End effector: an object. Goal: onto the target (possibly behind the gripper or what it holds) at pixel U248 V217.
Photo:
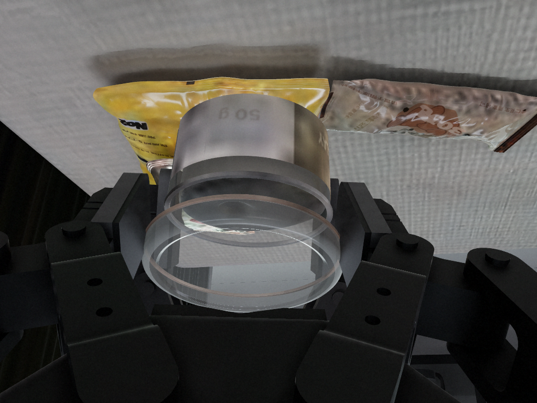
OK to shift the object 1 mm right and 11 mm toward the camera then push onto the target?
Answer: No. That move goes the wrong way. Swing the object's tail end 8.5 deg away from the camera, pivoting on its leading end. Move the object 1 mm right and 11 mm away from the camera. Then slide it straight on.

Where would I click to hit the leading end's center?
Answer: (243, 251)

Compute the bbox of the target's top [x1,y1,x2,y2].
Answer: [164, 175, 333, 248]

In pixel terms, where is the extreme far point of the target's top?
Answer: (247, 248)

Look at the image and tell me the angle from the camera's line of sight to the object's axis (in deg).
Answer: 60.3 deg

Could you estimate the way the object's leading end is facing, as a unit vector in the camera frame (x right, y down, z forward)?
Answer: [0.02, -0.82, 0.58]

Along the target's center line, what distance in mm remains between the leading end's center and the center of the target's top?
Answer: 17 mm

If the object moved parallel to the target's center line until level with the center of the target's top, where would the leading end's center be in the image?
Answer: (246, 204)

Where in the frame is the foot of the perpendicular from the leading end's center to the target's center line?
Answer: (246, 263)
